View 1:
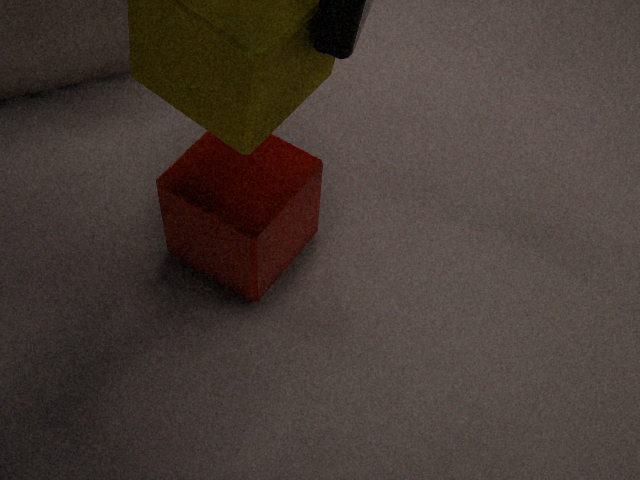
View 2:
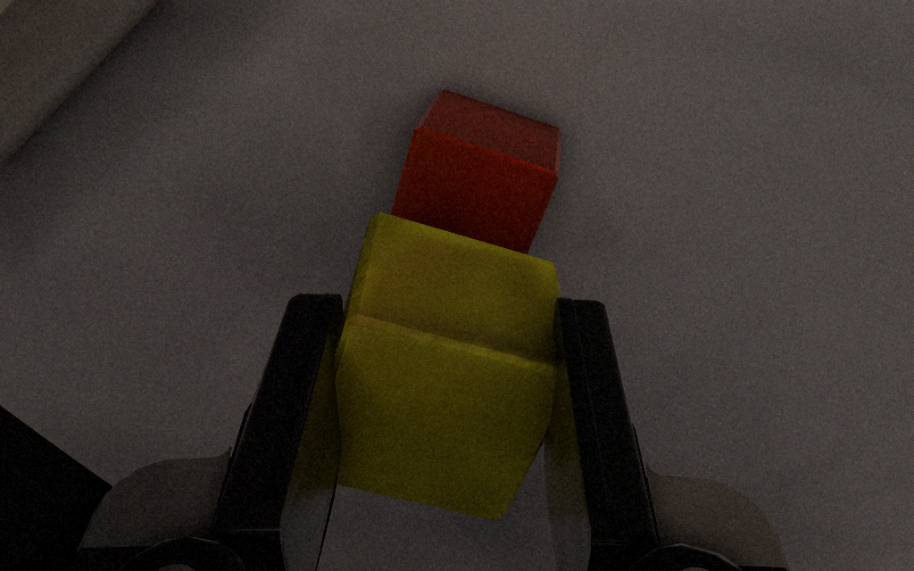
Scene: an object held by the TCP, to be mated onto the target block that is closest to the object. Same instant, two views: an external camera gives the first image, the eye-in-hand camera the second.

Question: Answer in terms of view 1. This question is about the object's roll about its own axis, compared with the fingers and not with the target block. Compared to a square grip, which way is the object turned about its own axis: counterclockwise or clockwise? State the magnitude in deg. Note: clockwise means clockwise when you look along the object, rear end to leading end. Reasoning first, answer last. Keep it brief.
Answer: Across its leading end, its midline runs from (176, 36) to (292, 115)
Square in the fingers, that would run from (164, 48) to (302, 101)
So it's rolled about 16° clockwise
=> 16 degrees clockwise

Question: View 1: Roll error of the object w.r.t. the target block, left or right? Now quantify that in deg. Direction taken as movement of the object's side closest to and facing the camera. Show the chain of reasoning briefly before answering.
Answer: Across its leading end, its midline runs from (176, 36) to (292, 115)
Matched to the target block, that would run from (174, 37) to (293, 113)
So it's rolled about 2° left
=> 2 degrees left

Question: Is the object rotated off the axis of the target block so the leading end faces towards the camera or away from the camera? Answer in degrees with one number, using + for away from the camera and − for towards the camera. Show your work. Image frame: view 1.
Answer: If it were straight, the object would be seen about 47° from end-on
It's seen about 42° from end-on
Its rear end leans 47 - 42 = 5° towards the camera, so its leading end points away from the camera
=> +5

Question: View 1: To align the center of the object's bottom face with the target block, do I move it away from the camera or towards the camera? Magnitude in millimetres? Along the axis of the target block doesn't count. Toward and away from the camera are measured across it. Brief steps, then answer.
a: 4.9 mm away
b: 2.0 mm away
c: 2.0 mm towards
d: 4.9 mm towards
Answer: View 1: leading end at (233, 74), target block at (240, 170)
View 2: leading end at (439, 310), target block at (465, 215)
Let g be the gap along the axis, d the offset away from view 1's camera, and s the offset to the right in view 1
s ≈ -0.7 mm
In view 1 it looks 19.4 mm out along the axis: 0.65 g + 0.76 d = 19.4
In view 2 it looks 16.0 mm out along the axis: 0.44 g - 0.71 d - 0.55 s = 16.0
Solving: g = 32.2 mm, d = -2.0 mm
=> b

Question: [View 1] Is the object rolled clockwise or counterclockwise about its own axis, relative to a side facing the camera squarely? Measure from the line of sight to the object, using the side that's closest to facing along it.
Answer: Clockwise
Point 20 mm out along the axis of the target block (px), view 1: (237, 109)
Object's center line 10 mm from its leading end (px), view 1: (237, 40)
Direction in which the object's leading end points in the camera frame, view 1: [-0.16, 0.50, 0.85]
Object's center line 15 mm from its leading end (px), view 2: (436, 369)
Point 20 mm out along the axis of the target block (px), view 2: (450, 263)
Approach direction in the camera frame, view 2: [0.15, -0.50, 0.85]
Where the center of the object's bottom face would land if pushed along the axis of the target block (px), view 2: (466, 226)
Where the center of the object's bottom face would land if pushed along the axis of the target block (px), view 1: (237, 176)

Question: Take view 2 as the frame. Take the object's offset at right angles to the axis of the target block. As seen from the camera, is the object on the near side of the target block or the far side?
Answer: far

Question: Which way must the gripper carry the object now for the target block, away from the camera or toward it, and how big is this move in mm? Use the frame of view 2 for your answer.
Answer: Toward the camera, 2.1 mm.
